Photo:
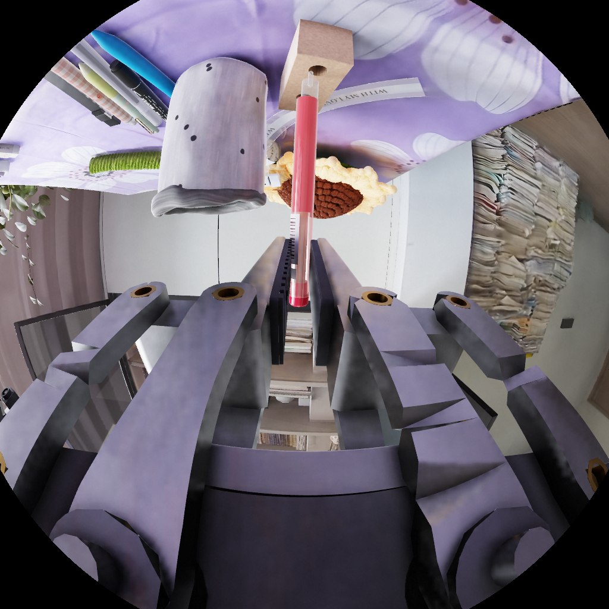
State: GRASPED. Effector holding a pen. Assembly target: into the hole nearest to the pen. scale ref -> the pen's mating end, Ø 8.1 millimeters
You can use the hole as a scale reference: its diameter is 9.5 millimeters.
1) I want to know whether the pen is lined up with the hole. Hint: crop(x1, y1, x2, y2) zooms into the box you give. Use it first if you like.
crop(270, 30, 370, 130)
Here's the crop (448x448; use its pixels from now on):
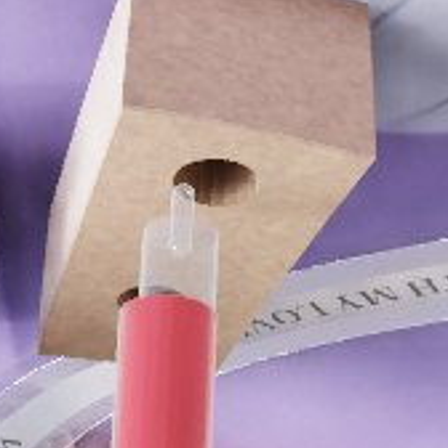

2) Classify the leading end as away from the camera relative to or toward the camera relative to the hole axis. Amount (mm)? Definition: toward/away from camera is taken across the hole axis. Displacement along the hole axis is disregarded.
Away, 0.6 mm

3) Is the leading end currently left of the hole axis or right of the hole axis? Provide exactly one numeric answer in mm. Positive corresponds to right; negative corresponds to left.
-3.5

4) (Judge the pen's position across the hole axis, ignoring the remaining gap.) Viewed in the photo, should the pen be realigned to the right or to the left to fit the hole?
Right

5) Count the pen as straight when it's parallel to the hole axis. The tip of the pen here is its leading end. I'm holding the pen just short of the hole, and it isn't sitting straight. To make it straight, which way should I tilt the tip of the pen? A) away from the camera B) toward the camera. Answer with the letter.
A

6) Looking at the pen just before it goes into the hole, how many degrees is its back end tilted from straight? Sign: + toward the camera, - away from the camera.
-4°

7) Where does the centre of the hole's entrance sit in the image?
(216, 183)

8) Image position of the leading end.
(183, 185)

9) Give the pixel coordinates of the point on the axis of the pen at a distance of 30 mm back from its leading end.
(173, 397)

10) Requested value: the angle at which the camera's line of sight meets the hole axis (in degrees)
50°

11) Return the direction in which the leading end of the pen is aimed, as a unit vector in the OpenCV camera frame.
[0.04, -0.94, -0.34]

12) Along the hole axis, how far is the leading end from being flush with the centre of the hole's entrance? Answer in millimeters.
0.1 mm

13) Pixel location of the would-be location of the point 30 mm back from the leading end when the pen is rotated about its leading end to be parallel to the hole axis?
(173, 390)

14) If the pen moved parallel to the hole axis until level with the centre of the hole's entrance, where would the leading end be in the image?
(183, 184)
